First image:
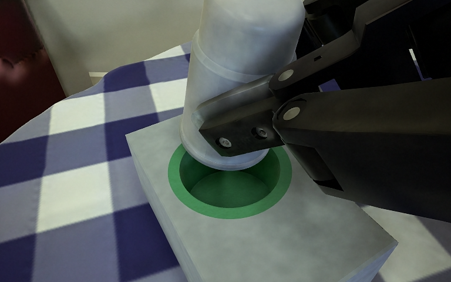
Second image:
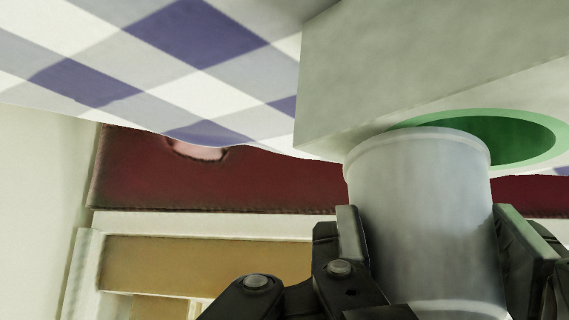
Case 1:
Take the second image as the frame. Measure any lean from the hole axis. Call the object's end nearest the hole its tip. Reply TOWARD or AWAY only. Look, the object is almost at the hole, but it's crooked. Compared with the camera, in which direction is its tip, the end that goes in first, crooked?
AWAY
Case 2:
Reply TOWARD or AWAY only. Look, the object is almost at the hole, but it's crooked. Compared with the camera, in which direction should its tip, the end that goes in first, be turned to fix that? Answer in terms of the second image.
TOWARD
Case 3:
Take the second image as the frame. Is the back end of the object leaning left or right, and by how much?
Right, 7°
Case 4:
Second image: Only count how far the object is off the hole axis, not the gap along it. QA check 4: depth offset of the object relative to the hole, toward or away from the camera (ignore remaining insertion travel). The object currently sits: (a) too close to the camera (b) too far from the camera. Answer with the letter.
b
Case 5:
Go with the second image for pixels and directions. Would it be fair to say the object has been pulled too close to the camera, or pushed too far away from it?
pushed
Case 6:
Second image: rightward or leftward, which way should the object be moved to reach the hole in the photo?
rightward
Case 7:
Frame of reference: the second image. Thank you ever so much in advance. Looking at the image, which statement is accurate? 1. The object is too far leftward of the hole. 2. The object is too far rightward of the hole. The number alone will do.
1
